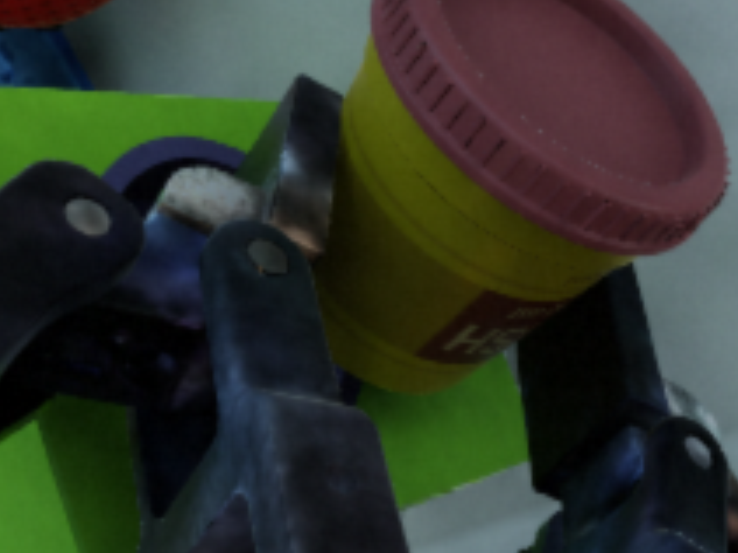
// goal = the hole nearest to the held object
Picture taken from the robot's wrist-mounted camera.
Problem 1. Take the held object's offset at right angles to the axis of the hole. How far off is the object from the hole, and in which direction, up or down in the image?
11 mm down
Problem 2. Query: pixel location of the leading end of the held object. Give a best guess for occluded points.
(380, 293)
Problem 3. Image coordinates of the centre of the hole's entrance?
(233, 292)
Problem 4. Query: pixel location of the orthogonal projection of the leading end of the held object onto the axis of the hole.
(259, 275)
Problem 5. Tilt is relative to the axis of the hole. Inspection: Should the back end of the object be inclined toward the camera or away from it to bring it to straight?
The back end should be inclined 2° away from the camera.
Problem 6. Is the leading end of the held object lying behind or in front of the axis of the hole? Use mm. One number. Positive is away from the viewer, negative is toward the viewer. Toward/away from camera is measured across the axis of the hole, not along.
20
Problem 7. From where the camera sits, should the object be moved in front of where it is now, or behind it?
in front
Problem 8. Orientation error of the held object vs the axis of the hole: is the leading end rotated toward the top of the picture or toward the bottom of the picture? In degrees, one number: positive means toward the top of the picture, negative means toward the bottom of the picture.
-15
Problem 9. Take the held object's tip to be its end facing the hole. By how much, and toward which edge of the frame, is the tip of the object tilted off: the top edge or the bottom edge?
15° toward the bottom edge
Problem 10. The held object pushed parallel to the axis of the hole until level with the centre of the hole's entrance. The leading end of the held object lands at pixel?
(353, 308)
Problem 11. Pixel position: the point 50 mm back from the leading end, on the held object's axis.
(574, 61)
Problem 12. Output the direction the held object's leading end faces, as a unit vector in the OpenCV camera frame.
[-0.55, 0.67, 0.51]
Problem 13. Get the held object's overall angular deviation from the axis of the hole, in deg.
15 deg
